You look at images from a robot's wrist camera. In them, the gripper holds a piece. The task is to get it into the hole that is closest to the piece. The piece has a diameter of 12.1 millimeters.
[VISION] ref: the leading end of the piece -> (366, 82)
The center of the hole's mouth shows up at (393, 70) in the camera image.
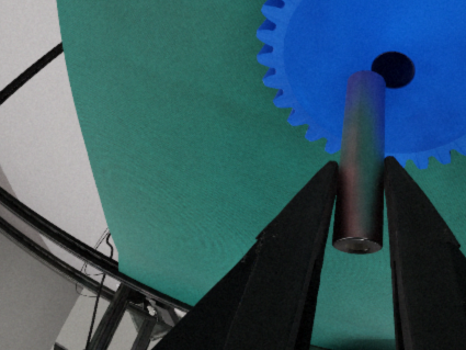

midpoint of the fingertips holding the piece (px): (361, 178)
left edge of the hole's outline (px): (372, 66)
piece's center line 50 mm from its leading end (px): (357, 234)
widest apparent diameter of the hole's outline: 41 px
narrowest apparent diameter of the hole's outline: 35 px

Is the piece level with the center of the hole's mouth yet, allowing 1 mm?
no
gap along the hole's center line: 10 mm
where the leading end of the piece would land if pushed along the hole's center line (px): (370, 67)

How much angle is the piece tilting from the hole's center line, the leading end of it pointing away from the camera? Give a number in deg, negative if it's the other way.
-12.6

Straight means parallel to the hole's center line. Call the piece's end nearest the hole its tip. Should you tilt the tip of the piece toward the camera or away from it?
away
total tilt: 14.2°
